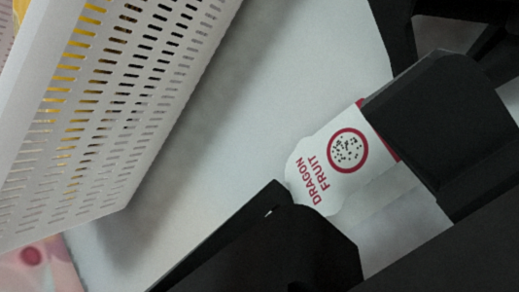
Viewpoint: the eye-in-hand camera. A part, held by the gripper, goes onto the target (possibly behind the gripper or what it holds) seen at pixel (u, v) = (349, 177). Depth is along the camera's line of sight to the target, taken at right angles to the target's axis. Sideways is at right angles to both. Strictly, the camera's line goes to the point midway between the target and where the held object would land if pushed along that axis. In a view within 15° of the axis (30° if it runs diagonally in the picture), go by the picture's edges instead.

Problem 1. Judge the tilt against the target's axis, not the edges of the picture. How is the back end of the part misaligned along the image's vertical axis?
Tilted up

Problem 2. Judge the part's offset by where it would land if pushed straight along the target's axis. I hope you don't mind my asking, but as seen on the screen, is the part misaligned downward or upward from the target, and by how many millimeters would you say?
Upward, 11 mm

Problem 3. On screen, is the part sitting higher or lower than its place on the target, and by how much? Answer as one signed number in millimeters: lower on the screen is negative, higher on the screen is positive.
+11 mm
